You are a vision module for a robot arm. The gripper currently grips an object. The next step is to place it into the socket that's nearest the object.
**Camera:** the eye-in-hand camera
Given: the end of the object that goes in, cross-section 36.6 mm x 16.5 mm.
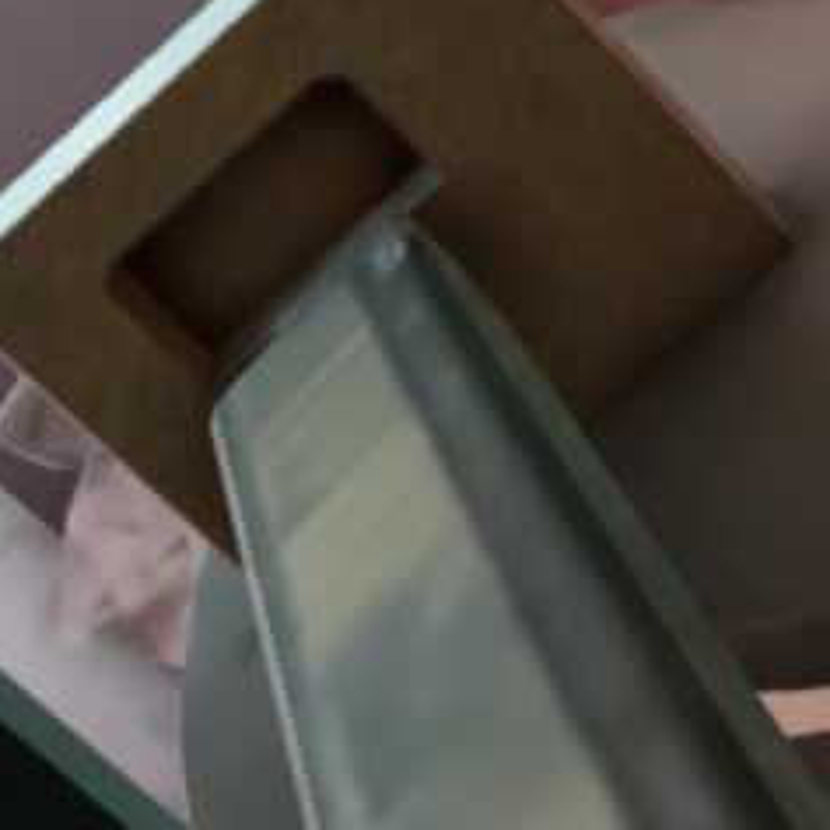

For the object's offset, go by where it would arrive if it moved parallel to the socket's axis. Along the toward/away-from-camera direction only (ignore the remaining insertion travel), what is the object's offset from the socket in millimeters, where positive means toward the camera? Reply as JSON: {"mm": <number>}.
{"mm": -15}

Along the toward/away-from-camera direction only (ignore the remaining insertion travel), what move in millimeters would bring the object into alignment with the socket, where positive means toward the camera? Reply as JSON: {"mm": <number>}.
{"mm": 15}

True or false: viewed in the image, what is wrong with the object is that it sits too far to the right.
True

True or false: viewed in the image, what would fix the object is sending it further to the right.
False

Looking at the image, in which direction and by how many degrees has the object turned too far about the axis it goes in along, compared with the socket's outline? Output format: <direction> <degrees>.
counterclockwise 2

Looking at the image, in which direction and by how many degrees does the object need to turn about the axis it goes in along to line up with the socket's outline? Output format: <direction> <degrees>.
clockwise 2

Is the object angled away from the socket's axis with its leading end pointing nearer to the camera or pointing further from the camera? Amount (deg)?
further, 6 deg

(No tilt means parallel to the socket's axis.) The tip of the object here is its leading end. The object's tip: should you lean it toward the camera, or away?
toward

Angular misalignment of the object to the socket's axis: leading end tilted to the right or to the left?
left

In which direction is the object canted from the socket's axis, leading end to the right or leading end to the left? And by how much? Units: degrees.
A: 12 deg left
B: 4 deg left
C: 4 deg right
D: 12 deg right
A

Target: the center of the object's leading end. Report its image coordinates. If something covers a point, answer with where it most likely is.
(343, 350)

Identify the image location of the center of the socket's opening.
(269, 230)

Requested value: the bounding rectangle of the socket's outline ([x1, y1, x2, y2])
[89, 62, 447, 394]

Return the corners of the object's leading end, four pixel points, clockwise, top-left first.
(394, 203), (482, 281), (292, 499), (198, 423)

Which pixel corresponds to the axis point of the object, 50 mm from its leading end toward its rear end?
(452, 511)

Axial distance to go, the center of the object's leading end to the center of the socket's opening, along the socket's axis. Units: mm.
4 mm

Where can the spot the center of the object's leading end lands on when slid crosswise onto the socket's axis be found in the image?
(269, 244)

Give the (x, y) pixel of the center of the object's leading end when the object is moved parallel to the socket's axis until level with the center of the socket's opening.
(342, 335)
